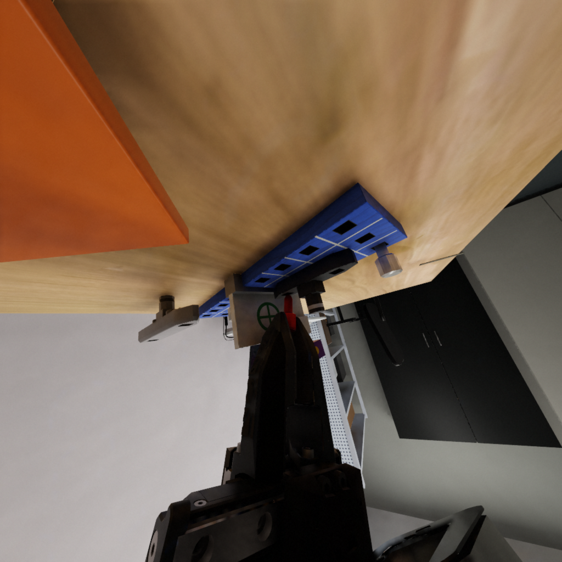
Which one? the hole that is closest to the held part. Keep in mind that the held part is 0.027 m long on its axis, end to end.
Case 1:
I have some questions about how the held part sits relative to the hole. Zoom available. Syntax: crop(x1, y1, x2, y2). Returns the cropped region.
crop(230, 250, 330, 350)
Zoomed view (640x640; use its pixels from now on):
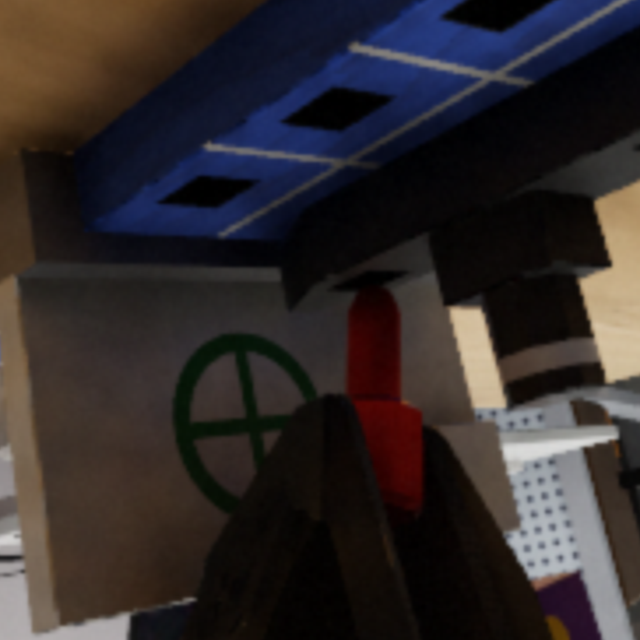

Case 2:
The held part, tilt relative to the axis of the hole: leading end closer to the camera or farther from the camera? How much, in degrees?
16° farther

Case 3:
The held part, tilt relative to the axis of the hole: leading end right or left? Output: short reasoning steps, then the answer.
Leading end at (374, 292)
20 mm back along its center line: (372, 452)
If it were straight, that would be at (411, 459)
The difference has a component of 36.1 px left
At about 8.87 px/mm, that's 36.1 / 8.87 = 4.1 mm
Its tail end leans asin(4.1 / 20) = 12° that way, so its leading end points right
=> right
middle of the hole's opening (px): (368, 280)
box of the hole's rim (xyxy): [324, 270, 412, 291]
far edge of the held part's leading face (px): (375, 302)
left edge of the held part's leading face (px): (352, 293)
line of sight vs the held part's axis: 62°
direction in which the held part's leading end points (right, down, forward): [0.03, -0.84, 0.54]
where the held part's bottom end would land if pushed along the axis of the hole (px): (371, 279)
